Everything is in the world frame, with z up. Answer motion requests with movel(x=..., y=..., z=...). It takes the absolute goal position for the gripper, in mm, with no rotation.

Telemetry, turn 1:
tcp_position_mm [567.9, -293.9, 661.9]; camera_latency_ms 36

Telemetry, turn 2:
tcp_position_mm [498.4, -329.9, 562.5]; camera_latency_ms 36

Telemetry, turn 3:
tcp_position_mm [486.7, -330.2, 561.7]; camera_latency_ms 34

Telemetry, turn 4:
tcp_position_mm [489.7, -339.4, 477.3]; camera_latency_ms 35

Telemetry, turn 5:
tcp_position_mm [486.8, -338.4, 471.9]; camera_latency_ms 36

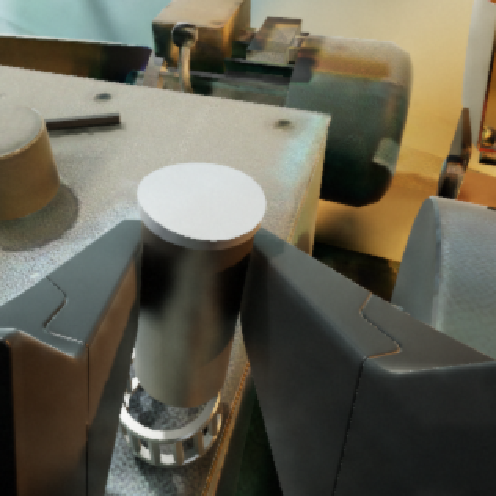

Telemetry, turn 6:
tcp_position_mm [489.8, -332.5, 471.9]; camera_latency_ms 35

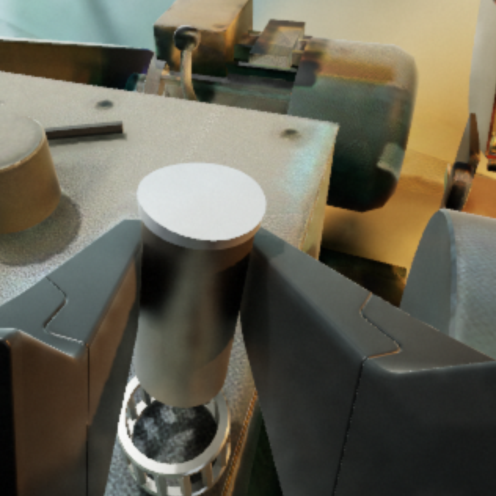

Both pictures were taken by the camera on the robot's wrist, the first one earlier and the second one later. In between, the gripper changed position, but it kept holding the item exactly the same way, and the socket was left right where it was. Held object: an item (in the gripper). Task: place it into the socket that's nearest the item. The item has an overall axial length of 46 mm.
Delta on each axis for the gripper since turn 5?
[3.0, 5.9, 0.0]
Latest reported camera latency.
35 ms
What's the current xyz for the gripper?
[489.8, -332.5, 471.9]
